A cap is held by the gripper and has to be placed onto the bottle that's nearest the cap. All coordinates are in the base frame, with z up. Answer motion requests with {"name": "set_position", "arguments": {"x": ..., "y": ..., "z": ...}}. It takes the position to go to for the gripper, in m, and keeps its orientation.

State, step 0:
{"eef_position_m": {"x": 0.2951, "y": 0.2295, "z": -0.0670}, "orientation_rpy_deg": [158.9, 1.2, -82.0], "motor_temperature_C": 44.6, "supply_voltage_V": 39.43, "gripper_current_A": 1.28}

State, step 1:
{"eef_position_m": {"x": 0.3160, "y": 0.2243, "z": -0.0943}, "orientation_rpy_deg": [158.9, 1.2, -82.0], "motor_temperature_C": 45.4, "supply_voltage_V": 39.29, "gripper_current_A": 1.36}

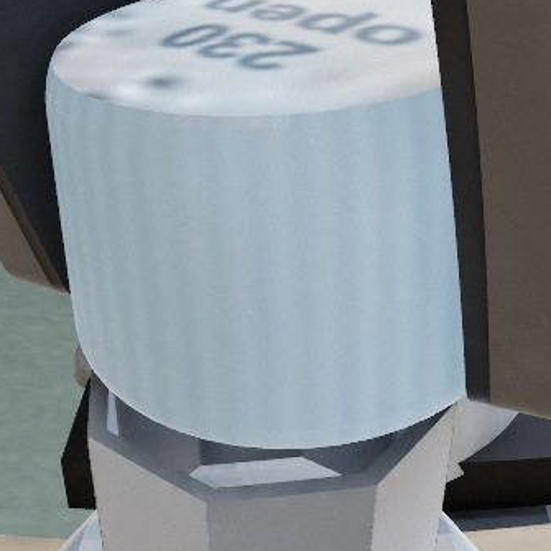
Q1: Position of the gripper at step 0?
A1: {"x": 0.2951, "y": 0.2295, "z": -0.0670}

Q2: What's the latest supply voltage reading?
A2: 39.29 V
